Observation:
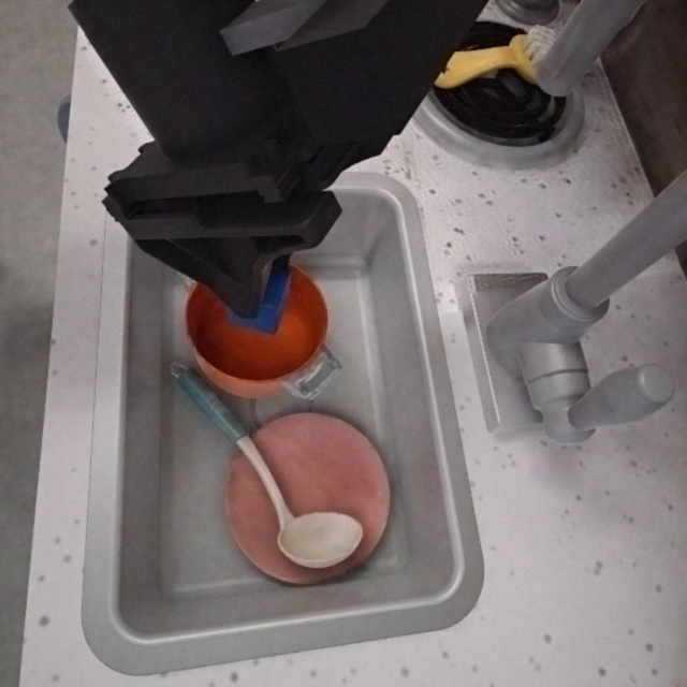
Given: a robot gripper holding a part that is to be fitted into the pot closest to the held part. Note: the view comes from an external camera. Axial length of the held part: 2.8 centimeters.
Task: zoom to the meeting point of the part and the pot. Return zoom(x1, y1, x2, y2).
zoom(130, 180, 420, 470)
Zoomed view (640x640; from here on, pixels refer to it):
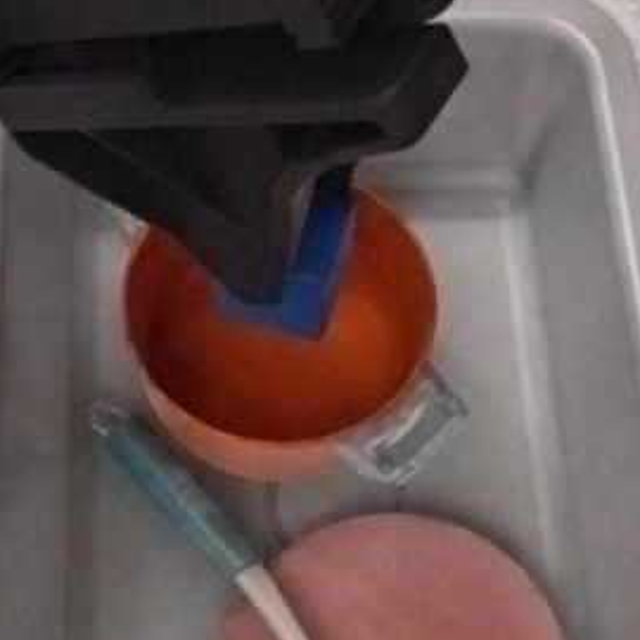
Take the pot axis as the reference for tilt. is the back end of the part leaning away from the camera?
yes
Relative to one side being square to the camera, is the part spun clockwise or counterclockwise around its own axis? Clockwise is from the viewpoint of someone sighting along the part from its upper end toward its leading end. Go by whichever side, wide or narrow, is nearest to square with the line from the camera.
Clockwise
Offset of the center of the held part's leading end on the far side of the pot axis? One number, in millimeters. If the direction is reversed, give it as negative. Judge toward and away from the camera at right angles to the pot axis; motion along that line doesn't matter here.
-0.9
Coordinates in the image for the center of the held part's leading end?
(285, 287)
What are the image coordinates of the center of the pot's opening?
(282, 298)
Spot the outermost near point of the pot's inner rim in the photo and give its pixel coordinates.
(277, 441)
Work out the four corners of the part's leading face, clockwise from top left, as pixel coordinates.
(250, 232), (352, 259), (321, 345), (215, 317)
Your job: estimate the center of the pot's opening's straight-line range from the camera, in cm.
32.9 cm
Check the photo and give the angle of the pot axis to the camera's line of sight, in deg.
25°
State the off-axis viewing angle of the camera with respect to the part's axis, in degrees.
34°
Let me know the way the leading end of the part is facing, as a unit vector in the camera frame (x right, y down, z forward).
[-0.13, 0.51, 0.85]
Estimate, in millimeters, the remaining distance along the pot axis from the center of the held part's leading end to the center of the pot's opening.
8.8 mm
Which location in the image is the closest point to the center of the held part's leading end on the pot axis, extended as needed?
(282, 284)
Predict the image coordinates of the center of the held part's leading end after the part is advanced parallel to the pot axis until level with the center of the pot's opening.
(284, 301)
